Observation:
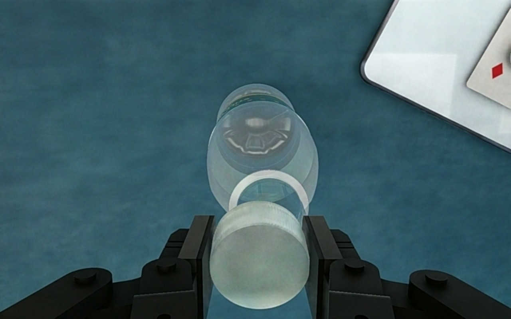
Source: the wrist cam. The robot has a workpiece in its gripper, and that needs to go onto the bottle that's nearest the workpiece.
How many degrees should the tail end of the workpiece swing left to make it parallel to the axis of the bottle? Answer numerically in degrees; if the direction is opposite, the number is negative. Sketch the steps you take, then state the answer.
Leading end at (258, 240)
10 mm back along its center line: (259, 257)
If it were straight, that would be at (259, 254)
The difference has a component of 0.6 px left
At about 3.13 px/mm, that's 0.6 / 3.13 = 0.2 mm
Its tail end leans asin(0.2 / 10) = 1° that way, so its leading end points right
Answer: -1

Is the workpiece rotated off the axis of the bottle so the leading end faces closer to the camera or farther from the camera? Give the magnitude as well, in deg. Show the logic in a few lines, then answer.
Leading end at (258, 240)
10 mm back along its center line: (259, 257)
If it were straight, that would be at (259, 254)
The difference has a component of 3.1 px farther from the camera
At about 2.86 px/mm, that's 3.1 / 2.86 = 1.1 mm
Its tail end leans asin(1.1 / 10) = 6° that way, so its leading end points closer to the camera
Answer: 6° closer

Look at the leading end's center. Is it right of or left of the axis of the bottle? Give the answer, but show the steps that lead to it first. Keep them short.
Leading end at (258, 240), bottle at (271, 225)
Gap along the axis ≈ 6.1 mm
Pushed straight on, it lands at (258, 233)
Its miss has a component of 13.6 px left
Scale that way ≈ 2.83 px/mm
Offset = 13.6 / 2.83 = 4.8 mm
Answer: left

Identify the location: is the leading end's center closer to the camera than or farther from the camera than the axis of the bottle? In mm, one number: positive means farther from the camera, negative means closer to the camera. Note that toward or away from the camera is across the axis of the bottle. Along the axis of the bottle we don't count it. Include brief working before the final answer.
Leading end at (258, 240), bottle at (271, 225)
Gap along the axis ≈ 6.1 mm
Pushed straight on, it lands at (258, 233)
Its miss has a component of 6.5 px farther from the camera
Scale that way ≈ 2.62 px/mm
Offset = 6.5 / 2.62 = 2.5 mm
Answer: 2.5
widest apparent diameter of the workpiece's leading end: 89 px
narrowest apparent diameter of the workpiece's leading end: 77 px
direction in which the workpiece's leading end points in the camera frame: [-0.01, -0.35, 0.94]
